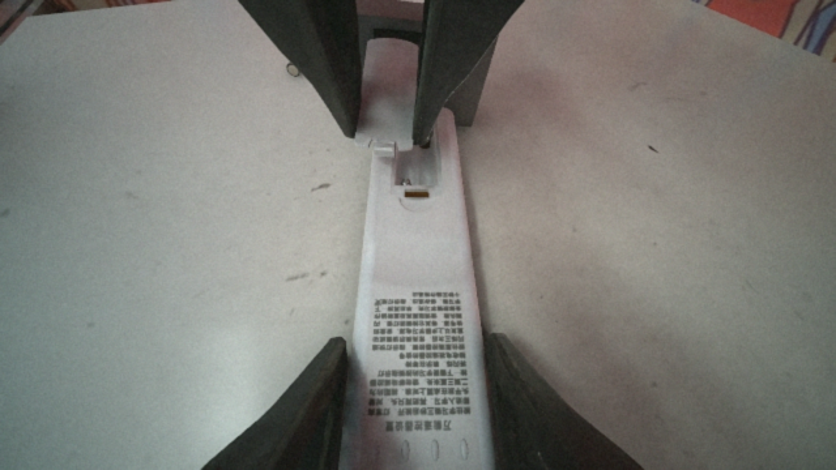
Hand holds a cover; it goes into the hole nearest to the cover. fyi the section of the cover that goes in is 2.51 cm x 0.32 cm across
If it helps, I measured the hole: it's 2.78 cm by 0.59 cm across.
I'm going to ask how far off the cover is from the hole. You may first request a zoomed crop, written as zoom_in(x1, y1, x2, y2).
zoom_in(310, 0, 490, 180)
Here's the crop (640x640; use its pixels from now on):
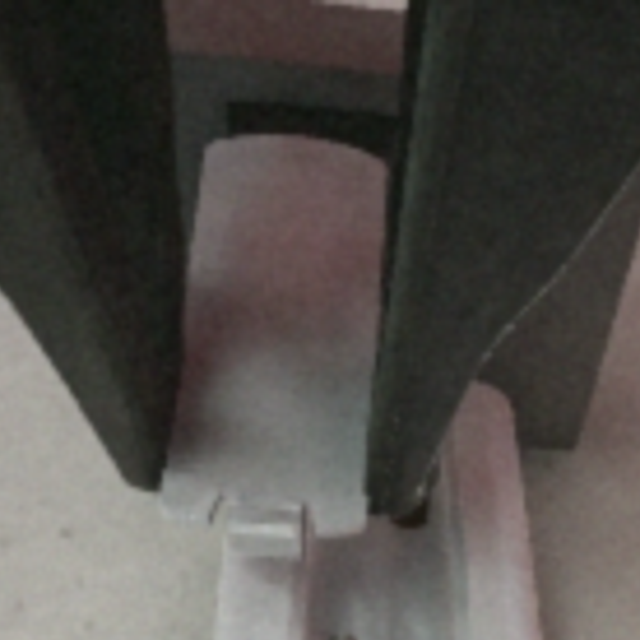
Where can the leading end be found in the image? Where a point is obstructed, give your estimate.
(298, 144)
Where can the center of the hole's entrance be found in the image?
(321, 130)
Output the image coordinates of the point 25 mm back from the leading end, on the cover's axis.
(285, 287)
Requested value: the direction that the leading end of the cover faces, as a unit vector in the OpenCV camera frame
[0.05, -0.96, 0.27]
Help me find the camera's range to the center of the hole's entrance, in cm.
17.3 cm
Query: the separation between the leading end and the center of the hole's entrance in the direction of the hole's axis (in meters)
0.0087
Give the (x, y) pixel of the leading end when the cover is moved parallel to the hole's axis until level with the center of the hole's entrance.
(302, 116)
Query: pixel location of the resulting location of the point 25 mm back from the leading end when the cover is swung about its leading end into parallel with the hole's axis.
(287, 236)
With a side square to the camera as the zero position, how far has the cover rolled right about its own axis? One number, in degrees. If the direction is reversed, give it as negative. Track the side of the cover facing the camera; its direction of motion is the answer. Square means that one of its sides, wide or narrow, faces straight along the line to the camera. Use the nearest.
-6.0
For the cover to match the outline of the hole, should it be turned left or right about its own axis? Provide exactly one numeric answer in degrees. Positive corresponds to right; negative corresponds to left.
0.3
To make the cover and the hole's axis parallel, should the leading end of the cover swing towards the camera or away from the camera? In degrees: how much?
15.9° away
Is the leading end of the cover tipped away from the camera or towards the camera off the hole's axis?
Towards
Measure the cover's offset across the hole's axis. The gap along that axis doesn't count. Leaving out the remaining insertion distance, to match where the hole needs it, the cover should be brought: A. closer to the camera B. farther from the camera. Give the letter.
B
